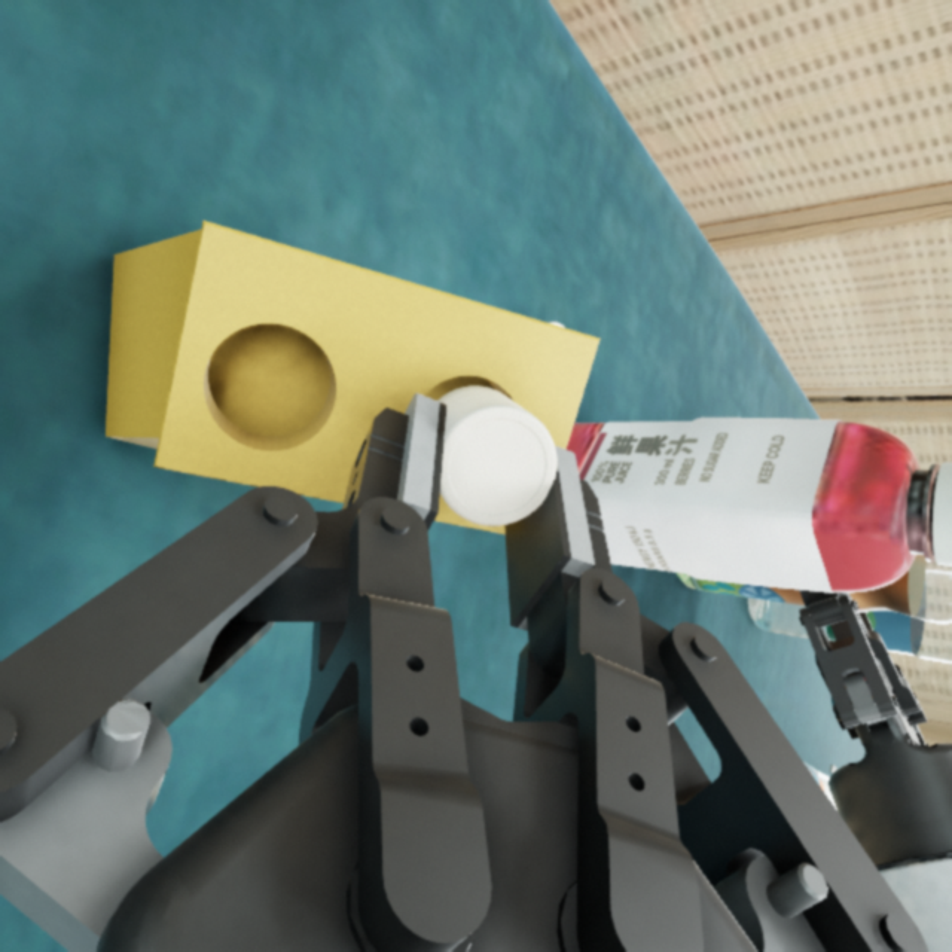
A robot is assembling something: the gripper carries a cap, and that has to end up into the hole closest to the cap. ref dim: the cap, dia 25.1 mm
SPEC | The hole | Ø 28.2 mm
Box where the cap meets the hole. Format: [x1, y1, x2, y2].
[320, 310, 570, 560]
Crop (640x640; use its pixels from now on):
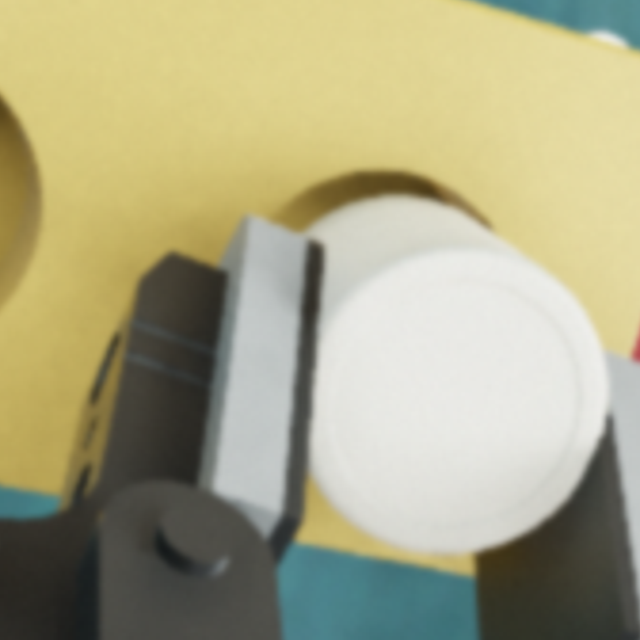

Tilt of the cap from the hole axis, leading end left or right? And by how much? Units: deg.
4.2 deg right

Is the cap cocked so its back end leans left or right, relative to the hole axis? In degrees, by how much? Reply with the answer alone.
4.2 deg left

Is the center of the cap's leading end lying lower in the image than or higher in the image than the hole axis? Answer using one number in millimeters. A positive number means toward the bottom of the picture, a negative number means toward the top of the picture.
0
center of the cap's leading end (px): (392, 332)
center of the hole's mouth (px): (374, 320)
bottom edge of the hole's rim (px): (375, 464)
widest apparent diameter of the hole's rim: 301 px
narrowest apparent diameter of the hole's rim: 282 px
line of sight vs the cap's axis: 17.1 deg
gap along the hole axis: 6 mm
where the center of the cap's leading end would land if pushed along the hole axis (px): (375, 318)
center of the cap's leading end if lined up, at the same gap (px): (392, 334)
